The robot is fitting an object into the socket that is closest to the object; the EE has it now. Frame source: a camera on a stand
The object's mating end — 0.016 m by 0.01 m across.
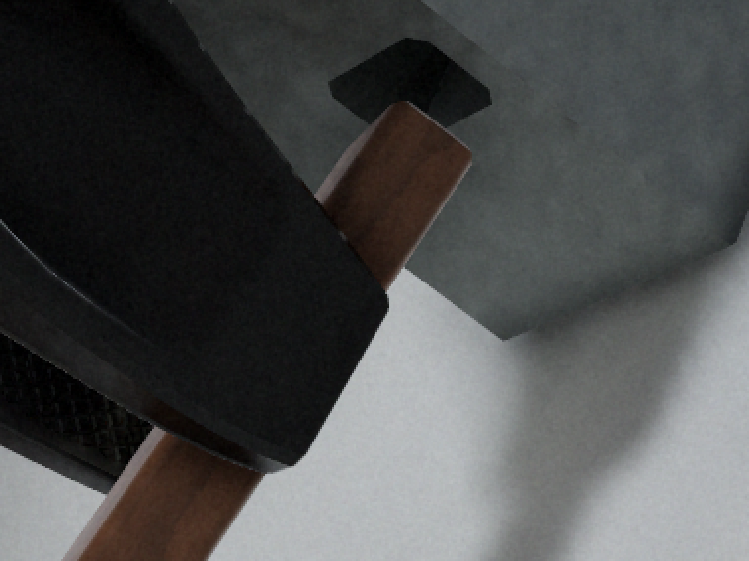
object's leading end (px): [415, 146]
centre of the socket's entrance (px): [409, 92]
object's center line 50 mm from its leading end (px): [153, 530]
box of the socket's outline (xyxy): [319, 31, 501, 150]
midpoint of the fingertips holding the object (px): [275, 400]
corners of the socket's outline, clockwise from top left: [319, 87], [415, 31], [501, 98], [402, 150]
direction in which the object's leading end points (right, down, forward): [0.50, -0.75, 0.43]
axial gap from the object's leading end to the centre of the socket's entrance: 6.7 mm
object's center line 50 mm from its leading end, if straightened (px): [233, 558]
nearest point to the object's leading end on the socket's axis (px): [386, 142]

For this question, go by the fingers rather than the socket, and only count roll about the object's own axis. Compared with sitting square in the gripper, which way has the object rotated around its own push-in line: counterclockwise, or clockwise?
It has rotated counterclockwise, by 10.4 degrees.

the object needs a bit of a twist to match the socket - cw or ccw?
cw

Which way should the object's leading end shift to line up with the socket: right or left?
left

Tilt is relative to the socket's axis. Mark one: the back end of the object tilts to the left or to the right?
left

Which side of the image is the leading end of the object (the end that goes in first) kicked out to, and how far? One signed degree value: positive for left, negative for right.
-9.1°

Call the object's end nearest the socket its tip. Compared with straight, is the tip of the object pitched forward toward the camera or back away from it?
The tip is pitched forward toward the camera.

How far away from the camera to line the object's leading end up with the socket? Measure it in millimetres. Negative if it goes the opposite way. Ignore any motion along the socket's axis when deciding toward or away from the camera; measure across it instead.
1.5

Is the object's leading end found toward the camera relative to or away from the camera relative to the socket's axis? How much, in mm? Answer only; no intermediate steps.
toward, 1.5 mm
